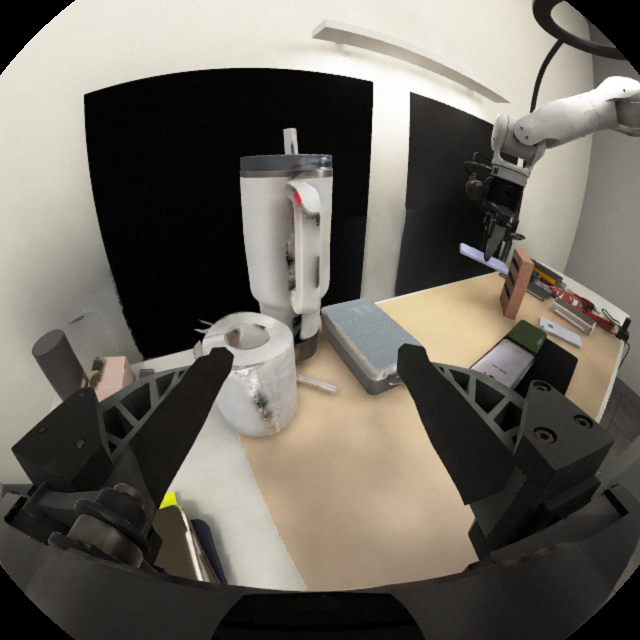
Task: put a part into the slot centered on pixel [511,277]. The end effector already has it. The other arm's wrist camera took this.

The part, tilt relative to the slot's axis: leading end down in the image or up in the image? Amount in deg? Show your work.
Leading end at (506, 269)
50 mm back along its center line: (486, 259)
If it were straight, that would be at (485, 263)
The difference has a component of 3.8 px up in the image
At about 0.46 px/mm, that's 3.8 / 0.46 = 8.3 mm
Its rear end leans asin(8.3 / 50) = 10° that way, so its leading end points down in the image
Final answer: Down, 10°
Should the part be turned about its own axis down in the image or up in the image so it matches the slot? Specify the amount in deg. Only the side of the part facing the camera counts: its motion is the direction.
Down, 1°
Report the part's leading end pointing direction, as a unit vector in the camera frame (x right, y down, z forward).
[0.88, 0.40, -0.27]
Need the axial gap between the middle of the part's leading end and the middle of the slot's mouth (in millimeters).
14.9 mm
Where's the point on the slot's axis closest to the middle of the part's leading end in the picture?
(505, 275)
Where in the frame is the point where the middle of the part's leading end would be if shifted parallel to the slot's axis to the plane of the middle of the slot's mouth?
(512, 271)
